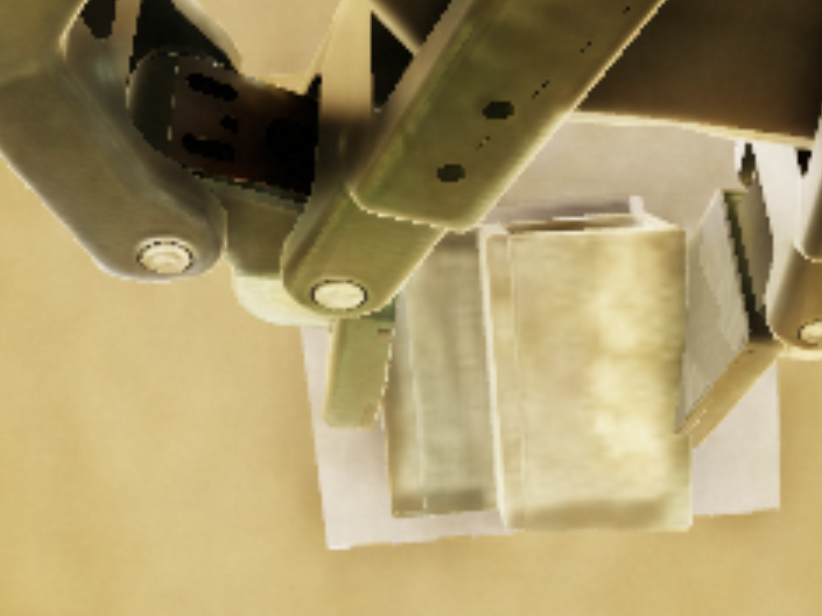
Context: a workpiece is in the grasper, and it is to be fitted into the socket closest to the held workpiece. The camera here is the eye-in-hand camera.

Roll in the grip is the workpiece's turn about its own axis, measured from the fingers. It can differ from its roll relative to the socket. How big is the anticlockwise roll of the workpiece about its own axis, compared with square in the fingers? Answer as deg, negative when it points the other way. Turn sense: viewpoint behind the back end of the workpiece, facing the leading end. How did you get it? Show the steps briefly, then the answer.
Across its leading end, its midline runs from [378, 378] to [652, 351]
Square in the fingers, that would run from [377, 355] to [651, 374]
So it's rolled about 10° anticlockwise
Answer: 10

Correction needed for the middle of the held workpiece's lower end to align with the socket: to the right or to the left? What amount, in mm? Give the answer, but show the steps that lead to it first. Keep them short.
Leading end at [517, 364], socket at [522, 339]
Gap along the axis ≈ 18.6 mm
Pushed straight in, it lands at [509, 344]
Its miss has a component of 12.5 px to the left
Scale that way ≈ 6.03 px/mm
Offset = 12.5 / 6.03 = 2.1 mm
Answer: right, 2.1 mm

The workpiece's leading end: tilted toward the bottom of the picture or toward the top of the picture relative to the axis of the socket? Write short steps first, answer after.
Leading end at [517, 364]
10 mm back along its center line: [529, 381]
If it were straight, that would be at [522, 376]
The difference has a component of 4.9 px toward the bottom of the picture
At about 6.97 px/mm, that's 4.9 / 6.97 = 0.7 mm
Its back end leans asin(0.7 / 10) = 4° that way, so its leading end points toward the top of the picture
Answer: up

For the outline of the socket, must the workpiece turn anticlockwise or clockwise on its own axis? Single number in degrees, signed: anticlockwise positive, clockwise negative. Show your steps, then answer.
Across its leading end, its midline runs from [378, 378] to [652, 351]
Matched to the socket, that would run from [378, 379] to [652, 350]
So it's rolled about 1° clockwise
Answer: 1

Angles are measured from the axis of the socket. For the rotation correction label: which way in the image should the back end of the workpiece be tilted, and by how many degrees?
Left, 5°

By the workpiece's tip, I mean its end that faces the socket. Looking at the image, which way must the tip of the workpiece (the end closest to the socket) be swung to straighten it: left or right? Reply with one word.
right

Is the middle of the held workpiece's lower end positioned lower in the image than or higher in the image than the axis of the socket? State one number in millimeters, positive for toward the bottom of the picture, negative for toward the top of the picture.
0.9
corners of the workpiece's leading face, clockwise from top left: [363, 235], [646, 210], [655, 484], [391, 512]
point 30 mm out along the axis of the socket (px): [538, 372]
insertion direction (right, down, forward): [0.09, -0.29, 0.95]
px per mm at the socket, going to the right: 6.0
